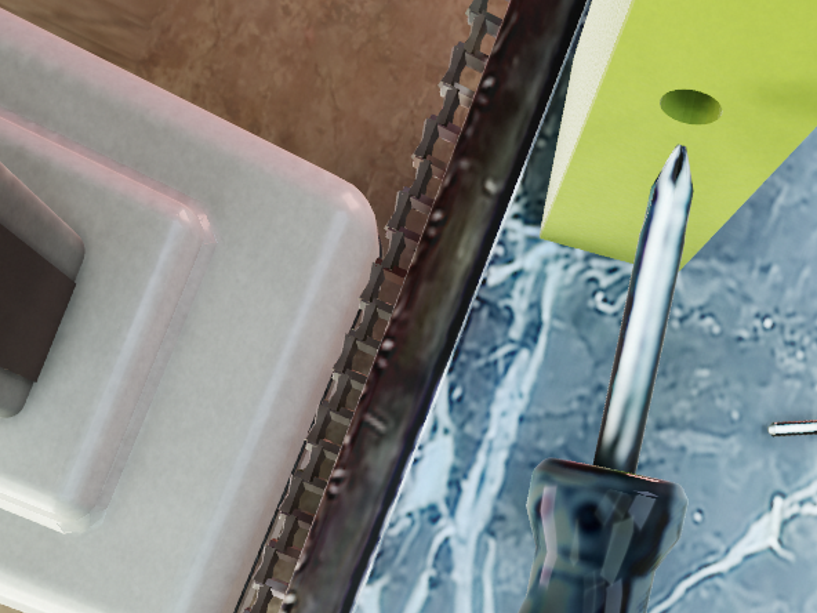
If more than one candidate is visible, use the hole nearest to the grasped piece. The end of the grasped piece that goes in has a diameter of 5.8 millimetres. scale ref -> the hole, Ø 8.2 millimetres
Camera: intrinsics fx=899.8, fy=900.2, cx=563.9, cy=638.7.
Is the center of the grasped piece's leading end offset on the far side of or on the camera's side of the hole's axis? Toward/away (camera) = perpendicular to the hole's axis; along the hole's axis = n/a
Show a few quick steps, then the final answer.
Leading end at [681, 146], hole at [690, 107]
Gap along the axis ≈ 7.0 mm
Pushed straight in, it lands at [692, 89]
Its miss has a component of 18.5 px towards the camera
Scale that way ≈ 4.38 px/mm
Offset = 18.5 / 4.38 = 4.2 mm
=> Camera's side
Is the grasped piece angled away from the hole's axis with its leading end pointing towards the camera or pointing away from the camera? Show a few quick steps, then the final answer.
If it were straight, the grasped piece would be seen about 64° from end-on
It's seen about 71° from end-on
Its tail end leans 71 - 64 = 7° away from the camera, so its leading end points towards the camera
=> Towards
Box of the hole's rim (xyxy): [659, 89, 722, 124]
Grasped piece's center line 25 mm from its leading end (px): [638, 353]
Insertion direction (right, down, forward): [0.20, -0.98, -0.07]
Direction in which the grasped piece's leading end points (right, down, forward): [0.20, -0.96, -0.18]
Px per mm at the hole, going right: 7.8
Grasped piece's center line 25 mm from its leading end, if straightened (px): [639, 348]
